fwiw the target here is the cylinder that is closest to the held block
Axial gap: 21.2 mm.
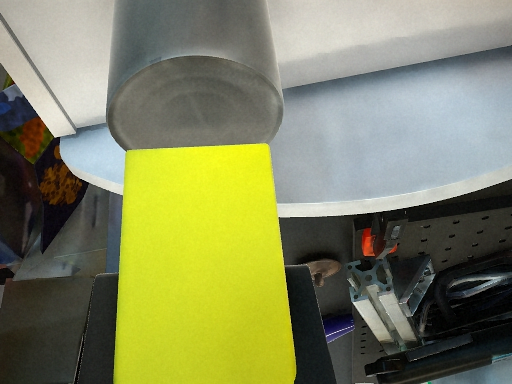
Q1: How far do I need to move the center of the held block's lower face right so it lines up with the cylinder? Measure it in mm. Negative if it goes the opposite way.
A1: -0.4
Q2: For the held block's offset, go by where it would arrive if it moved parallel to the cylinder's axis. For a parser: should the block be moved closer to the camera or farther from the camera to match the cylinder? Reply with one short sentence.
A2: It should be moved farther from the camera.
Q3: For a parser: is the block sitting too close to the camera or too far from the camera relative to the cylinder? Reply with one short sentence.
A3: It is too close to the camera.
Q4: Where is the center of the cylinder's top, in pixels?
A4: [196, 119]
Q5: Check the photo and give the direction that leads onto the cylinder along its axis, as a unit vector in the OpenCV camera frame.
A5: [-0.09, -0.82, 0.56]
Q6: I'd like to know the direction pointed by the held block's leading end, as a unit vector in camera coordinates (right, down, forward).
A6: [-0.08, -0.82, 0.56]
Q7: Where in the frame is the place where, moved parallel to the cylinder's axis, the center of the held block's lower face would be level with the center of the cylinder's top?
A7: [197, 115]
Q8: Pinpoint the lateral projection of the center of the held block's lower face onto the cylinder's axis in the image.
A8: [199, 190]
